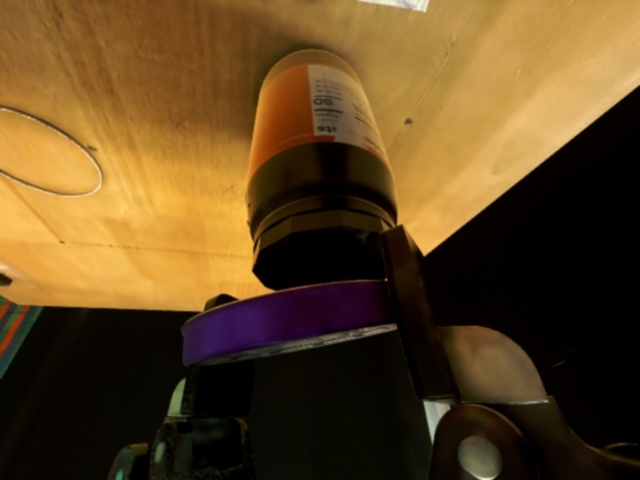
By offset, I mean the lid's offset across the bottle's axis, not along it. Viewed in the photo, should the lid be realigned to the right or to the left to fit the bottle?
Right
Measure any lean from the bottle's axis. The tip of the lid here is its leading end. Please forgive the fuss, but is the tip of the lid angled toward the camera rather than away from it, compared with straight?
Yes
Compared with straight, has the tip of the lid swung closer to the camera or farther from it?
closer
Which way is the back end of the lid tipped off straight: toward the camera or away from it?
The back end is tipped away from the camera.
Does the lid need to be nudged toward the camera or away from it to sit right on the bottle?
Away from it
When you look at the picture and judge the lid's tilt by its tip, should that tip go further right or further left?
The tip should go further right.
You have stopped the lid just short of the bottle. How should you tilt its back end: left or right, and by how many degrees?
Left, 5.9°
